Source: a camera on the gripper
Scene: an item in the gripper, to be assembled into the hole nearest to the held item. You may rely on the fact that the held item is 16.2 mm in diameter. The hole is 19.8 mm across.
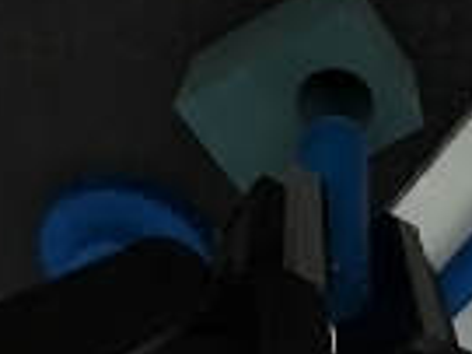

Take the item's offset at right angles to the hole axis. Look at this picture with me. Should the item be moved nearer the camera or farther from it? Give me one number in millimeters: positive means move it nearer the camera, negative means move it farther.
+4.0 mm
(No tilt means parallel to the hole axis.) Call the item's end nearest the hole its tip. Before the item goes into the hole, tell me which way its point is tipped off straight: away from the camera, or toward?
Toward
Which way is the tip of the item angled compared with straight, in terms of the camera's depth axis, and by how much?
Toward the camera, 6°
